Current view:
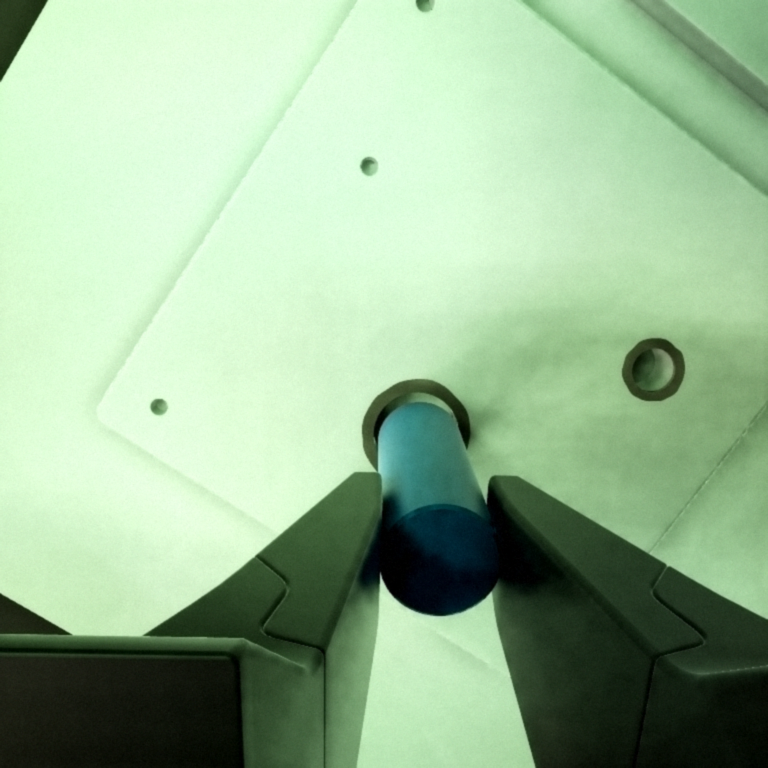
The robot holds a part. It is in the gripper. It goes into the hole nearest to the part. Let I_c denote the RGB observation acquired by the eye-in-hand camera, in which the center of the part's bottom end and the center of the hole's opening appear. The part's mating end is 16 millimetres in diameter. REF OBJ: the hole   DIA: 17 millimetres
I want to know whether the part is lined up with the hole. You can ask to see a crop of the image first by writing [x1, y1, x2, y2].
[270, 310, 530, 570]
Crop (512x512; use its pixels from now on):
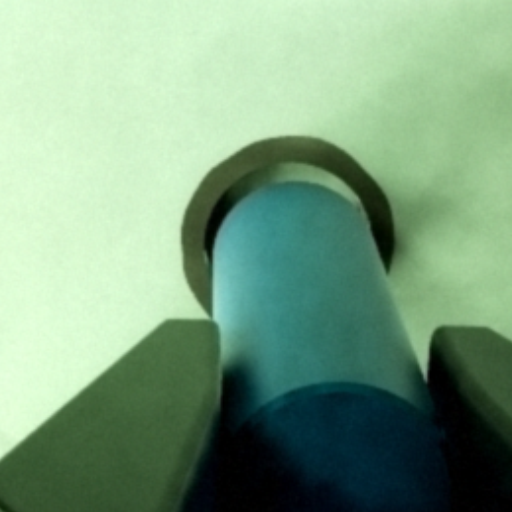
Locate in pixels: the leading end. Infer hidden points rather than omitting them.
(294, 257)
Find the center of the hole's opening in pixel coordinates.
(287, 245)
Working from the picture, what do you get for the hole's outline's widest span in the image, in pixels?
169 px
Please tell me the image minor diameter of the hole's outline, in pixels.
162 px
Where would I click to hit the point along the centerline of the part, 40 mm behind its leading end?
(325, 433)
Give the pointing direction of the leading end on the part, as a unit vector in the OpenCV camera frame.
[-0.01, -0.24, 0.97]
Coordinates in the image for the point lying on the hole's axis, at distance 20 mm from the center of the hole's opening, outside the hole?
(307, 303)
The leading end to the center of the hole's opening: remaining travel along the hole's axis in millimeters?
4.2 mm
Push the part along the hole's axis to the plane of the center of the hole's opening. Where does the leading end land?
(290, 246)
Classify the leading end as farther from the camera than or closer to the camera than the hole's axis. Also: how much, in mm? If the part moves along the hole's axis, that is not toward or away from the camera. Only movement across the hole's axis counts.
farther, 0.2 mm
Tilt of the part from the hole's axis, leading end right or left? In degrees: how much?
right, 3°
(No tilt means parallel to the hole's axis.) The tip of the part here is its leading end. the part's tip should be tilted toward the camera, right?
no
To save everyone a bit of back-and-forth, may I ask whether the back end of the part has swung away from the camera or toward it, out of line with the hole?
Away
